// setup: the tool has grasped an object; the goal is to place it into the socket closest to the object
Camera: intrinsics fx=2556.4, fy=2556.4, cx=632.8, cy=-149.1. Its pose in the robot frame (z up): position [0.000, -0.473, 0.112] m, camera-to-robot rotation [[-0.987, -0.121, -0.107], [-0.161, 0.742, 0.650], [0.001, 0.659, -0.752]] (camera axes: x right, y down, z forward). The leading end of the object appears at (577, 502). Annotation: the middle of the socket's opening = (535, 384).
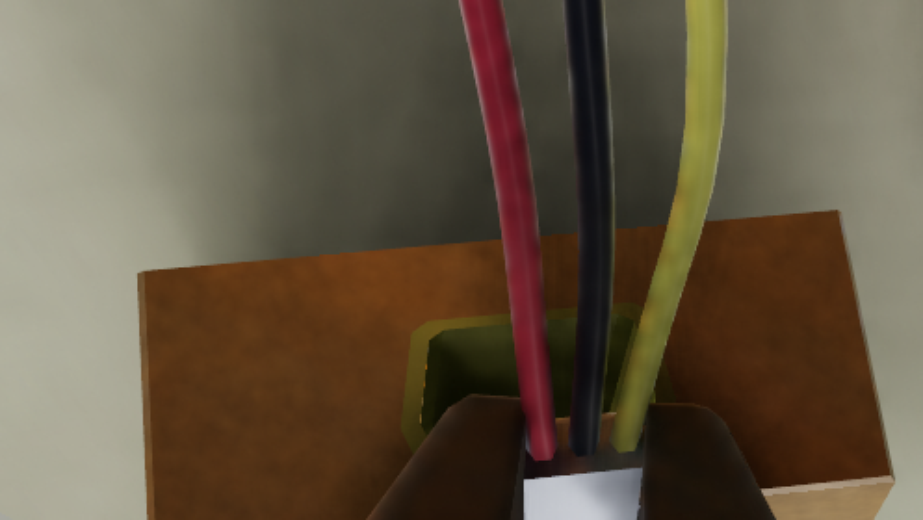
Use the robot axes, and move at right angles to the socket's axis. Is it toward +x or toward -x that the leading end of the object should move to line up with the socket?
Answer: +x
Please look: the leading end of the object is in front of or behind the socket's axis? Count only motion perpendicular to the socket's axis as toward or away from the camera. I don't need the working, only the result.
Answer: In front
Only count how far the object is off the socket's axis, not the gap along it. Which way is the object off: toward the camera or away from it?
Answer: Toward the camera, 5.2 mm.
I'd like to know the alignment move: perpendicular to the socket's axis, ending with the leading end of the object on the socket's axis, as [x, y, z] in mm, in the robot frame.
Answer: [2.3, -1.4, -5.4]
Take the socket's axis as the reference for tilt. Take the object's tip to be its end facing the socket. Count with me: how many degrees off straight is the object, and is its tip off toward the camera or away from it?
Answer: 4 degrees, toward the camera.
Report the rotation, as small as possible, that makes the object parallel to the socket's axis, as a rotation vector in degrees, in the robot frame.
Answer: [-5, -1, -3]
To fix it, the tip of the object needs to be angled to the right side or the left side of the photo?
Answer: It needs to be angled to the left side.
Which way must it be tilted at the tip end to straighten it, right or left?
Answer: left
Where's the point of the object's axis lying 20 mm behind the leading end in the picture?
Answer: (597, 297)
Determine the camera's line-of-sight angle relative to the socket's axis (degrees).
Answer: 21
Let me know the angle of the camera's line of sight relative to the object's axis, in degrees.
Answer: 23
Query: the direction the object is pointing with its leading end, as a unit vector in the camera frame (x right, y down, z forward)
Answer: [-0.06, 0.61, 0.79]
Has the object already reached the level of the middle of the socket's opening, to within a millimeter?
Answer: Yes
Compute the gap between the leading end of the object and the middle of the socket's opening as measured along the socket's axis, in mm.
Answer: 0.4
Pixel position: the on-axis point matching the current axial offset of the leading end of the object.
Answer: (536, 381)
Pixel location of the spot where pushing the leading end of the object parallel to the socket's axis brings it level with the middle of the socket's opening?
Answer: (577, 505)
